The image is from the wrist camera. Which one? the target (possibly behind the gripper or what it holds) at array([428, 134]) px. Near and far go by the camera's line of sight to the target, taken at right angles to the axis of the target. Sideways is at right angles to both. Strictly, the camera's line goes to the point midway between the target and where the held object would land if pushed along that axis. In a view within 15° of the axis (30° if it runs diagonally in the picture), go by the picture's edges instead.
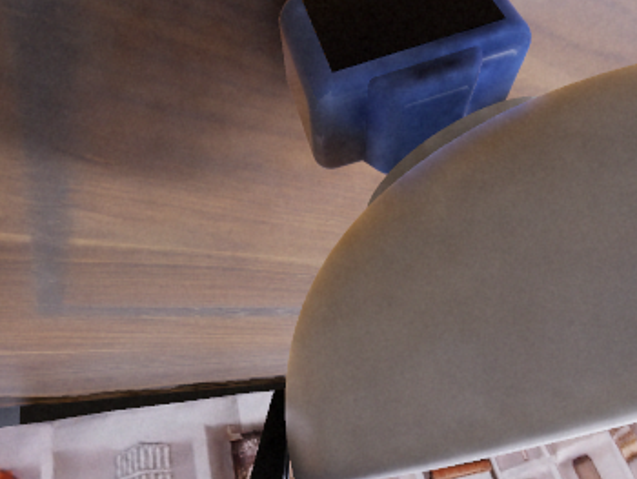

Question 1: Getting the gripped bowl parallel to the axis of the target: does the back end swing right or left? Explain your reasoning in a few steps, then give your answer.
Leading end at [455, 178]
50 mm back along its center line: [546, 333]
If it were straight, that would be at [538, 332]
The difference has a component of 6.4 px right
At about 4.74 px/mm, that's 6.4 / 4.74 = 1.4 mm
Its back end leans asin(1.4 / 50) = 2° that way, so its leading end points left
=> left
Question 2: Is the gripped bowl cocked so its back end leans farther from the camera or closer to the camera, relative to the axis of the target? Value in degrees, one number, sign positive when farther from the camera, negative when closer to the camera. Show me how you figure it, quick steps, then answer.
If it were straight, the gripped bowl would be seen about 58° from end-on
It's seen about 65° from end-on
Its back end leans 65 - 58 = 7° farther from the camera, so its leading end points closer to the camera
=> 7
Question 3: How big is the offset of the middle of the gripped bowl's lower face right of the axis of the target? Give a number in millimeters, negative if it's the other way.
0.8
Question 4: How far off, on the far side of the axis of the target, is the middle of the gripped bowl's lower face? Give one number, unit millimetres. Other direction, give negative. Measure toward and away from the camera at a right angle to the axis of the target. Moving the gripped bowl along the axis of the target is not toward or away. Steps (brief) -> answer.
Leading end at [455, 178], target at [428, 134]
Gap along the axis ≈ 15.1 mm
Pushed straight on, it lands at [435, 141]
Its miss has a component of 10.1 px farther from the camera
Scale that way ≈ 2.01 px/mm
Offset = 10.1 / 2.01 = 5.0 mm
=> 5.0
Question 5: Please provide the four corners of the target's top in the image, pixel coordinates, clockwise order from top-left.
[398, 103], [480, 78], [452, 159], [387, 178]
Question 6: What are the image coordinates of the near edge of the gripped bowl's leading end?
[432, 135]
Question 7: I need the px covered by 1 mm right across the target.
3.8
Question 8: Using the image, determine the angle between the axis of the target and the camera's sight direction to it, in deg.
52 degrees
